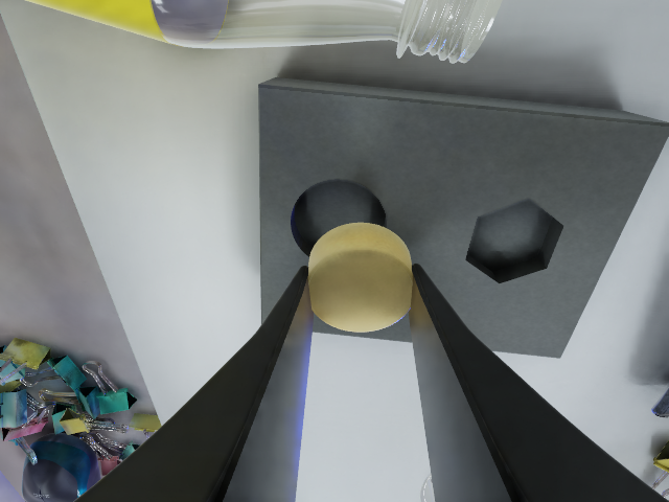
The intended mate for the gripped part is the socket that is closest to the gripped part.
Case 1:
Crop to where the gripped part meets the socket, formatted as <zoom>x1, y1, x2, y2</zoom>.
<zoom>270, 120, 490, 340</zoom>
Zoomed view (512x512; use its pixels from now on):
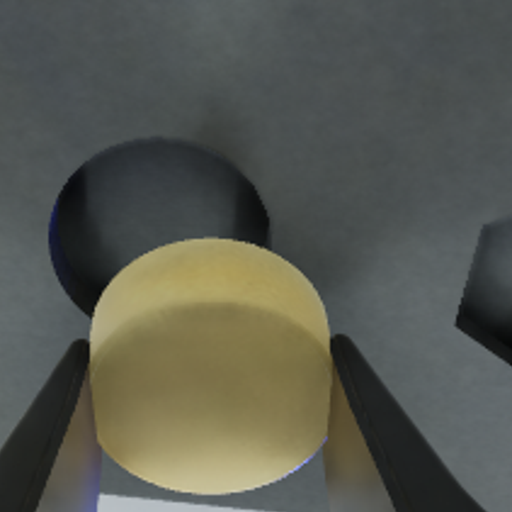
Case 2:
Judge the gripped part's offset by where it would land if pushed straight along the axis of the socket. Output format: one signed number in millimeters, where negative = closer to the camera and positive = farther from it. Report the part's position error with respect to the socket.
6
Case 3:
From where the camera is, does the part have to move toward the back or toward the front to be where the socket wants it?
front
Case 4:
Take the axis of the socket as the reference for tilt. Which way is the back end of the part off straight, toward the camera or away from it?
Away from the camera, by 7°.
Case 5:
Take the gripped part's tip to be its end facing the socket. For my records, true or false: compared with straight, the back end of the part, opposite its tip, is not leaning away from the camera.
False
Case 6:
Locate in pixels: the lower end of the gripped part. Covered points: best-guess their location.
(208, 338)
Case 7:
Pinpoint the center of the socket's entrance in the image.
(159, 245)
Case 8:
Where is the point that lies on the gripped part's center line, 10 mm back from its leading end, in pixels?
(209, 386)
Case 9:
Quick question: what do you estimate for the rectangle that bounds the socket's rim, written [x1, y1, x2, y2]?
[48, 137, 270, 341]
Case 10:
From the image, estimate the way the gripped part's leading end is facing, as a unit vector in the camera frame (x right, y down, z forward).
[0.04, -0.58, 0.82]
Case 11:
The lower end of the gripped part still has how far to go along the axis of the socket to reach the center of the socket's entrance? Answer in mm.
17 mm
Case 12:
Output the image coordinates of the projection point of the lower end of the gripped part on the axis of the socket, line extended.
(152, 298)
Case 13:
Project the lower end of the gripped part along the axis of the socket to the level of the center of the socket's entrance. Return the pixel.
(209, 282)
